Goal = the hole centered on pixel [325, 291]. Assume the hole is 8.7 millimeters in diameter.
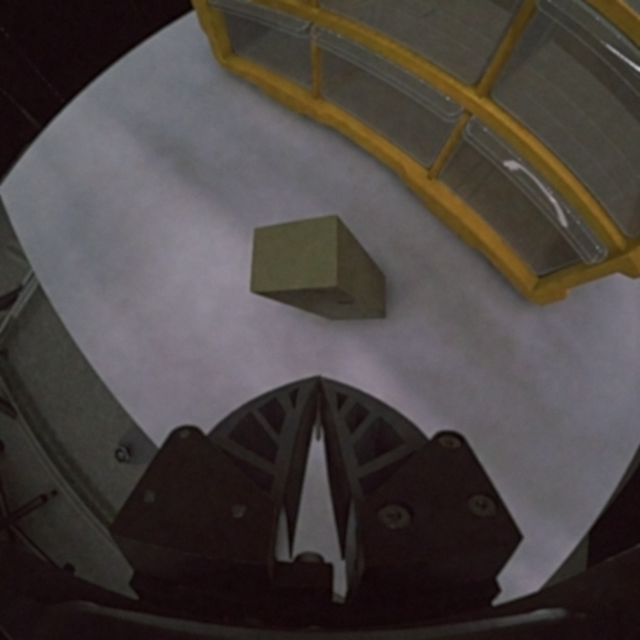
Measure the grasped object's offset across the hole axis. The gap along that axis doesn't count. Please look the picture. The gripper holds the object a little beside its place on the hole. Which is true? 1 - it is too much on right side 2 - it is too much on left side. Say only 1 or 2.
2
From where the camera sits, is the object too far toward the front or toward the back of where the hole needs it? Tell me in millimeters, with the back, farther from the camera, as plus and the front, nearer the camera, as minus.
-11 mm
